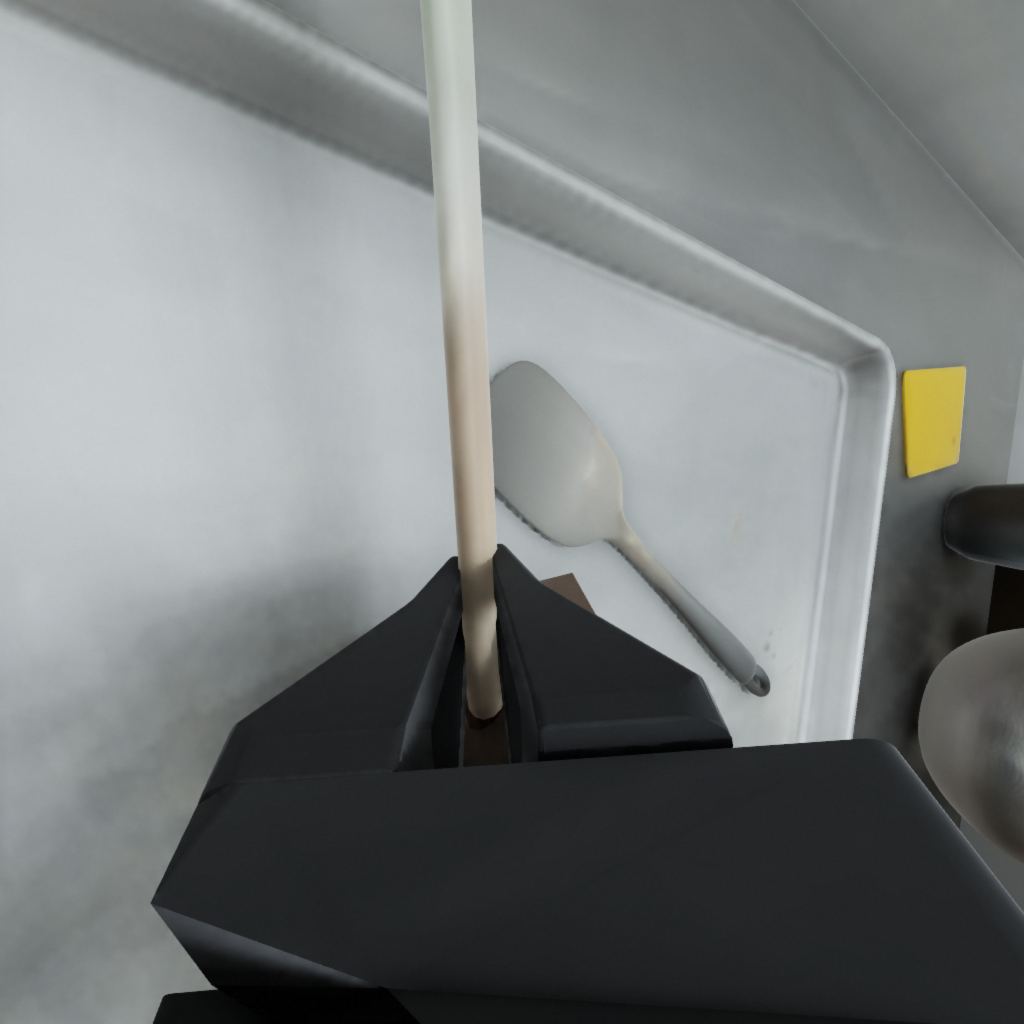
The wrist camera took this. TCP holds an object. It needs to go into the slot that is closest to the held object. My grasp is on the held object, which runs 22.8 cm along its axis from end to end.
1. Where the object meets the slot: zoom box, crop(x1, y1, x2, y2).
crop(160, 280, 660, 780)
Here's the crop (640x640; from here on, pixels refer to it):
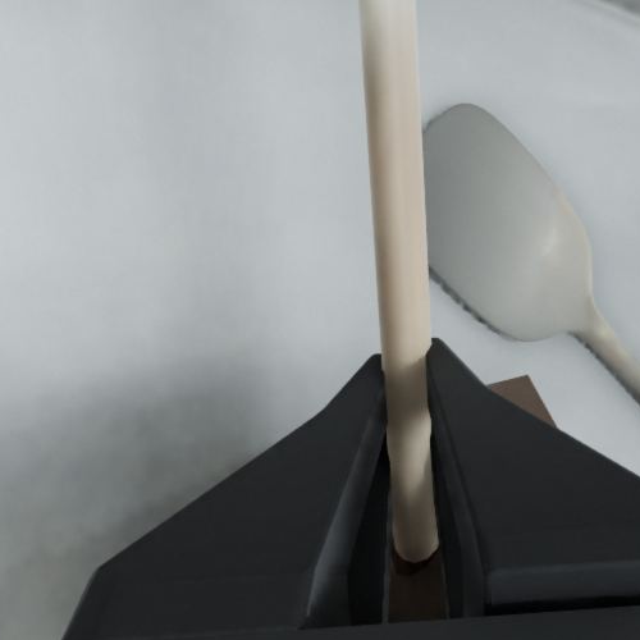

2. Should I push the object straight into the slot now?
Not yet. Tilt the object's tail end 11 degrees to the left, pivoting on its leading end. Move the object 5.2 mm away from the viewer. Then push it straight in.
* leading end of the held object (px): (417, 541)
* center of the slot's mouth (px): (415, 531)
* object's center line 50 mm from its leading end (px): (403, 290)
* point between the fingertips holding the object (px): (407, 373)
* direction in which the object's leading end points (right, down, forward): [0.04, 0.97, 0.25]
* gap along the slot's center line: 1.0 mm
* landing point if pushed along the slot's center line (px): (418, 546)
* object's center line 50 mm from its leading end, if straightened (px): (348, 297)
